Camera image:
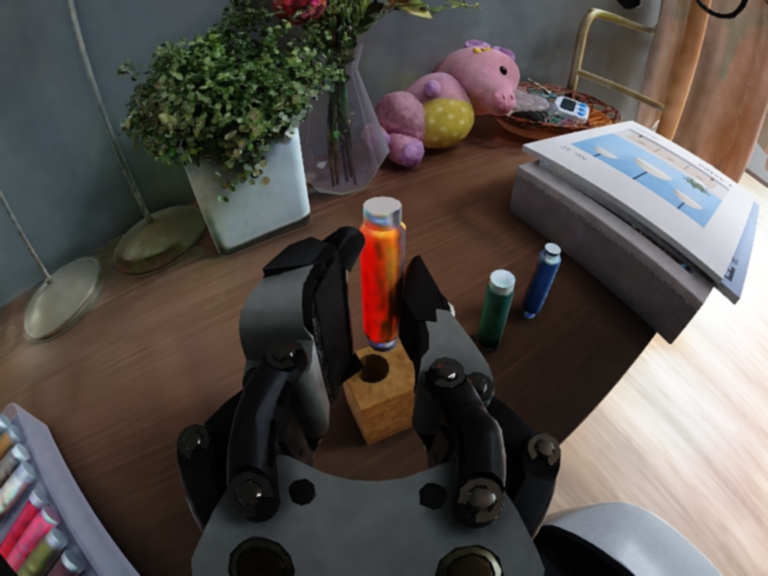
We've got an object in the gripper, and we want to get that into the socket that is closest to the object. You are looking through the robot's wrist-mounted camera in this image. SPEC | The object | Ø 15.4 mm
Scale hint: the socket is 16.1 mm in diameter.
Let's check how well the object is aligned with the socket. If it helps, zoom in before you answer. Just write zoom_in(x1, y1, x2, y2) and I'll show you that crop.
zoom_in(250, 210, 470, 430)
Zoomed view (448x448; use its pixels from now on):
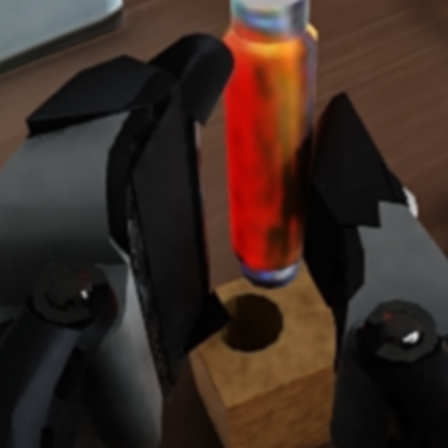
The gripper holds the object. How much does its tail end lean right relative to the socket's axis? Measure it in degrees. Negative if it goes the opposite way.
+1.9
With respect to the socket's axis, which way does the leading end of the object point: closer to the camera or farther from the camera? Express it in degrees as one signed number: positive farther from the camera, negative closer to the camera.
-6.9
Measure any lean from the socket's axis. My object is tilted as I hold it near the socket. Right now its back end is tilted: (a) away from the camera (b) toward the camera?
a
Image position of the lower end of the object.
[270, 267]
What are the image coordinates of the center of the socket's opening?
[249, 322]
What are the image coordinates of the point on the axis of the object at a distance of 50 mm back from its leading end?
[269, 60]
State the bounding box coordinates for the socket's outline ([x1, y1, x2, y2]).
[214, 293, 283, 352]
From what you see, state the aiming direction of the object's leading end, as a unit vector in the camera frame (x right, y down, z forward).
[0.00, 0.77, 0.64]
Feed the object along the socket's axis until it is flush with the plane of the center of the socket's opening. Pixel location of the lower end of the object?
[272, 320]
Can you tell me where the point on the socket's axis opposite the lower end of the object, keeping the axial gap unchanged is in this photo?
[243, 268]
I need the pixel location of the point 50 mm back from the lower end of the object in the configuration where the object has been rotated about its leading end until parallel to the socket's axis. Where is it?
[261, 82]
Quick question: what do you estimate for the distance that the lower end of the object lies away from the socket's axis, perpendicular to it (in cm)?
0.55 cm
